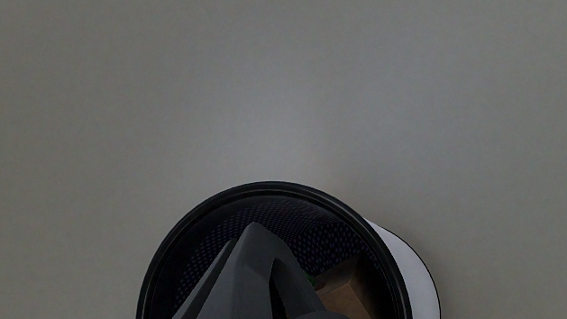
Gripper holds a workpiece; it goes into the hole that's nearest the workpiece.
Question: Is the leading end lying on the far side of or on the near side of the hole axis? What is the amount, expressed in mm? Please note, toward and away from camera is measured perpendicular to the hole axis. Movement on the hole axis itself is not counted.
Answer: Near side, 4 mm
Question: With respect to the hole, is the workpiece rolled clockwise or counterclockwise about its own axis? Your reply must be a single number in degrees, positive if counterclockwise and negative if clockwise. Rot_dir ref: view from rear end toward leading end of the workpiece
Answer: -11
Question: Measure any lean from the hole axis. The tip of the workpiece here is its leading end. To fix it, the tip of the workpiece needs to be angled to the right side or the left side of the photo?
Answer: It needs to be angled to the left side.
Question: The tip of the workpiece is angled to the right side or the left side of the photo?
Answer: It is angled to the right side.
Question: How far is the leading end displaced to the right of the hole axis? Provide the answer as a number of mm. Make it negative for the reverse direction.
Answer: 0
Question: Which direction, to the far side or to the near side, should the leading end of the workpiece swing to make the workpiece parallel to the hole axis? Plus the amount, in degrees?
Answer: Near side, 18°
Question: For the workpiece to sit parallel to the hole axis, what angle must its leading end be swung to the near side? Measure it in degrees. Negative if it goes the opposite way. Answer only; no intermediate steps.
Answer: 18
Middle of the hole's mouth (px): x=311, y=291
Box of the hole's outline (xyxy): [295, 281, 327, 302]
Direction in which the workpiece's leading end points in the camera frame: [0.70, 0.63, 0.34]
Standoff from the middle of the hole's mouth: 1 mm
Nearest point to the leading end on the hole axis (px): x=309, y=288
